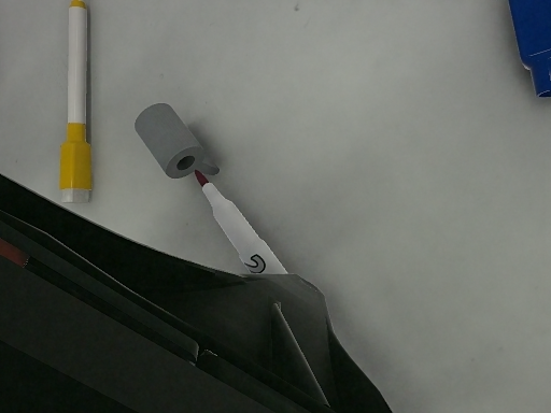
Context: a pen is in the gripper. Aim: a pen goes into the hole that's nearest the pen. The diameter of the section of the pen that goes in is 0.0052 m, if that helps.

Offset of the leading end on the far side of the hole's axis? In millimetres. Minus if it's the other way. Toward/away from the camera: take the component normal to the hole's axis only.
-5.2

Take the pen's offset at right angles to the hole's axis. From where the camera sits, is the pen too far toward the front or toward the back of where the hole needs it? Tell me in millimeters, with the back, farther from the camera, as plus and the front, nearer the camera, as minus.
-5.2 mm

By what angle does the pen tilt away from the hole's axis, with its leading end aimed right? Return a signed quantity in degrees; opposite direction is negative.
0.5
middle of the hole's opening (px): [185, 163]
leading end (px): [194, 169]
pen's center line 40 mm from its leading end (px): [251, 248]
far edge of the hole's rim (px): [189, 167]
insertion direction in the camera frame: [-0.57, -0.72, 0.39]
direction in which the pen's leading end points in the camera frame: [-0.56, -0.73, 0.39]

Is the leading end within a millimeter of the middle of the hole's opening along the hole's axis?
no
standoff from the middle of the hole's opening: 8.1 mm
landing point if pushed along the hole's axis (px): [184, 155]
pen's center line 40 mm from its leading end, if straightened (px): [252, 247]
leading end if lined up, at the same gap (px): [196, 177]
